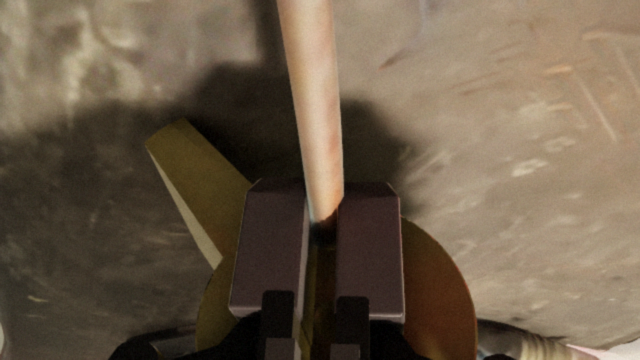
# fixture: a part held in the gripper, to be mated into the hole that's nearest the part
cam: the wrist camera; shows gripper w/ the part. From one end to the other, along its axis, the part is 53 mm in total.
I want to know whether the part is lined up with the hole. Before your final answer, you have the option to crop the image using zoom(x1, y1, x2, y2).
zoom(230, 70, 520, 360)
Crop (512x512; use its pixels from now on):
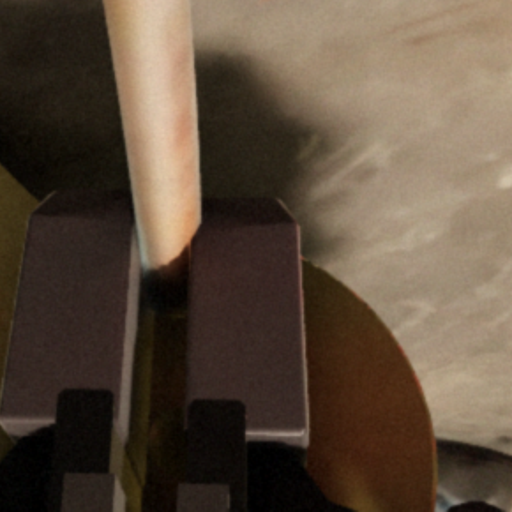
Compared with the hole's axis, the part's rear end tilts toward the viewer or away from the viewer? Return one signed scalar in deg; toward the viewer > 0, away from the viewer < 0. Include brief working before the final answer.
If it were straight, the part would be seen about 27° from end-on
It's seen about 28° from end-on
Its rear end leans 28 - 27 = 1° away from the viewer, so its leading end points toward the viewer
So: -1
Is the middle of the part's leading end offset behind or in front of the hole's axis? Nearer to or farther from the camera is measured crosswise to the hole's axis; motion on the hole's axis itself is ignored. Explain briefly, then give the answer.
Leading end at (174, 304), hole at (184, 442)
Gap along the axis ≈ 13.6 mm
Pushed straight in, it lands at (181, 366)
Its miss has a component of 75.6 px away from the viewer
Scale that way ≈ 9.77 px/mm
Offset = 75.6 / 9.77 = 7.7 mm
So: Behind
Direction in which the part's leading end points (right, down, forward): [0.06, 0.55, 0.83]
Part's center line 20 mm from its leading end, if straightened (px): (161, 179)
